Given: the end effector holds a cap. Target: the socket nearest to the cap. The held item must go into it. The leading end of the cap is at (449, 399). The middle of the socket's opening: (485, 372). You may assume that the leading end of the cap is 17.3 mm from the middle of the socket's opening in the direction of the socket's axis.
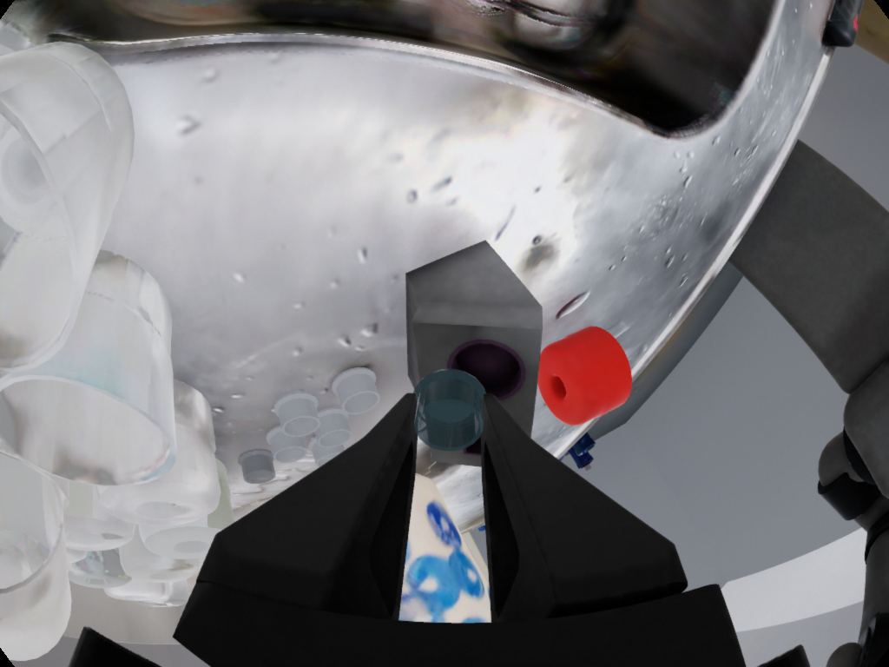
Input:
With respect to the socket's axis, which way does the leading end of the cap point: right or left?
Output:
Left
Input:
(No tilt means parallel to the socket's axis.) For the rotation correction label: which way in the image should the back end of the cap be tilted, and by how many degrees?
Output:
Left, 9°
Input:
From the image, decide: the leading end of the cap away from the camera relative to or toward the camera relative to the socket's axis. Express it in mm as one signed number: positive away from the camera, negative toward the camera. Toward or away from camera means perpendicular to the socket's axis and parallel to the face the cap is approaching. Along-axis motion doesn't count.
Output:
-1
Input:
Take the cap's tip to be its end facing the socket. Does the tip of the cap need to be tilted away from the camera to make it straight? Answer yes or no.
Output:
no
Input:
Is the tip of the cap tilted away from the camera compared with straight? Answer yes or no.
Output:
yes
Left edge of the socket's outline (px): (451, 364)
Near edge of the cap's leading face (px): (455, 367)
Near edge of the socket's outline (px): (493, 344)
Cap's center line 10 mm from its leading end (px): (449, 419)
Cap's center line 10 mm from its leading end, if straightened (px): (442, 422)
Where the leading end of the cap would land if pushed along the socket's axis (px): (459, 364)
